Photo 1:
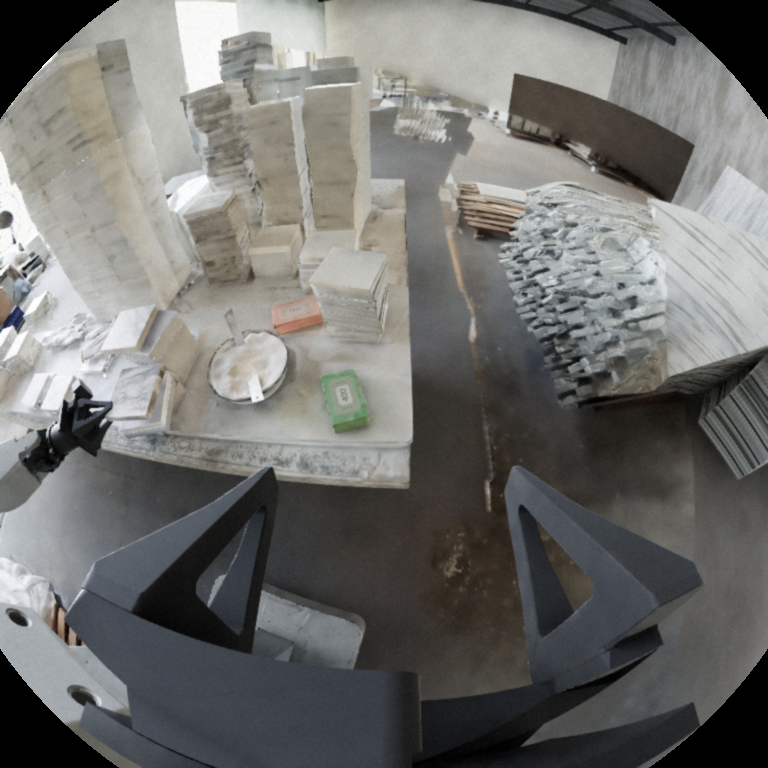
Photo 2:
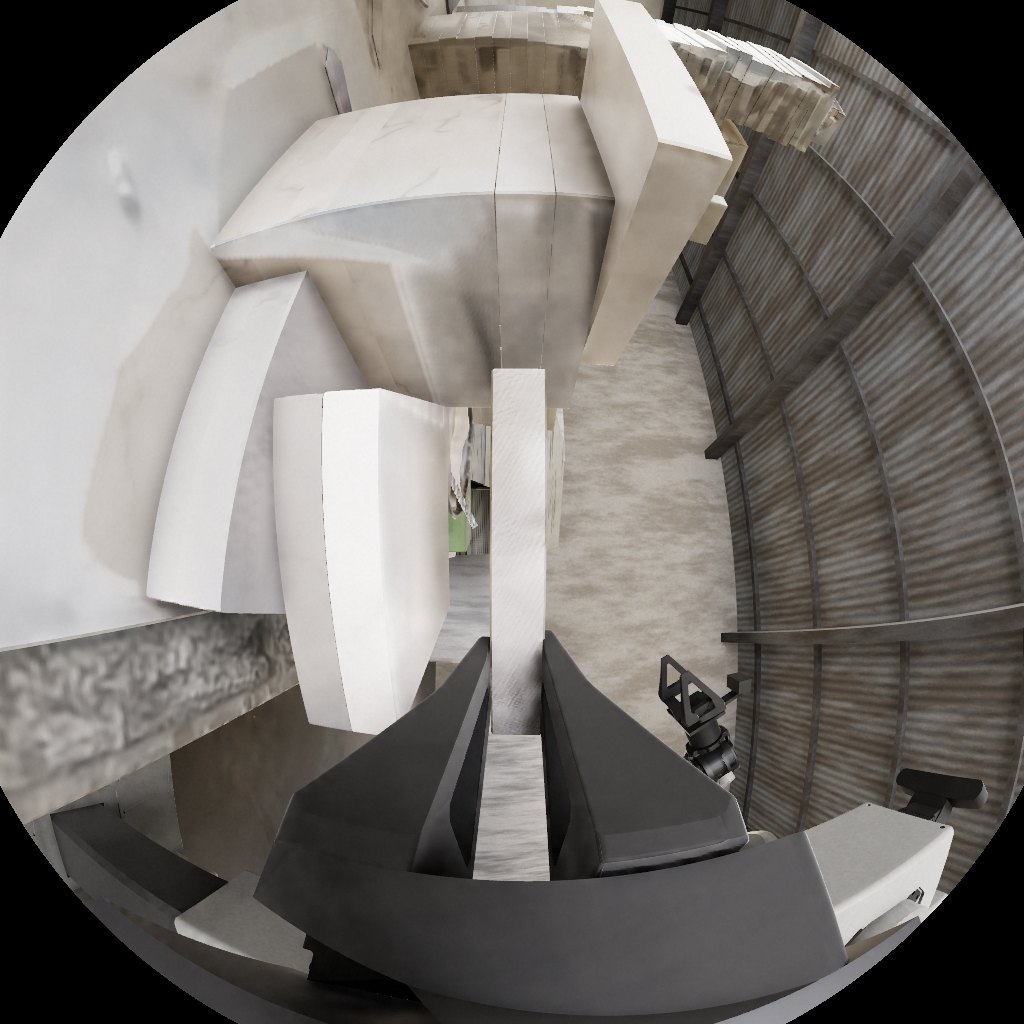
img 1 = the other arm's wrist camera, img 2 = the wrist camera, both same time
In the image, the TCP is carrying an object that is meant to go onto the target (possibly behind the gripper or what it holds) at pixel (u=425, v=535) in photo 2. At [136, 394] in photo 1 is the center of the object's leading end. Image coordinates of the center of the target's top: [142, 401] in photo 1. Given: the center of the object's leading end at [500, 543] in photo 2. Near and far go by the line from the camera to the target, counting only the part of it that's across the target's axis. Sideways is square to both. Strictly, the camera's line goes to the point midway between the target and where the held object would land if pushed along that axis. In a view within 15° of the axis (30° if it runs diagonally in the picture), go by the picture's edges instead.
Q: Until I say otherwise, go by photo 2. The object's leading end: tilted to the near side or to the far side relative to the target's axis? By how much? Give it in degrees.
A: Far side, 1 deg

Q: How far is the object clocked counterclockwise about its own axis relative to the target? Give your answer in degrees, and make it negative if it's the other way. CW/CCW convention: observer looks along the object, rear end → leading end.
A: -10

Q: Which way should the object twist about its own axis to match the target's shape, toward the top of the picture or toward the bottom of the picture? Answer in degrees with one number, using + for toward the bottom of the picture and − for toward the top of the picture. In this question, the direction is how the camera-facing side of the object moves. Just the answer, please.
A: +10

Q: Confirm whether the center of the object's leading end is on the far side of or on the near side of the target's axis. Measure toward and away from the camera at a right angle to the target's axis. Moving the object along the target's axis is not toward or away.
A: Far side

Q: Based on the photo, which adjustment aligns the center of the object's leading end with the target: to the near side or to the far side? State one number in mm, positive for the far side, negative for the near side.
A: -8.0
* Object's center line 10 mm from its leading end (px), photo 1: [133, 391]
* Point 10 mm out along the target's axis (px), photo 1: [139, 398]
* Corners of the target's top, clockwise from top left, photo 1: [127, 384], [168, 373], [161, 421], [118, 431]
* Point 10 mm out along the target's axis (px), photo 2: [452, 536]
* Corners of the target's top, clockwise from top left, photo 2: [373, 376], [448, 407], [451, 604], [400, 739]
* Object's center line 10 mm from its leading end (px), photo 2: [527, 543]
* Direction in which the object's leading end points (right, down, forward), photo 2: [-1.00, -0.01, 0.02]
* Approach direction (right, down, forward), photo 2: [-1.00, -0.02, 0.01]
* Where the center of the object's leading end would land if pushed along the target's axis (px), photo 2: [430, 541]
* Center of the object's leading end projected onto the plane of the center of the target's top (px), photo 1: [145, 402]
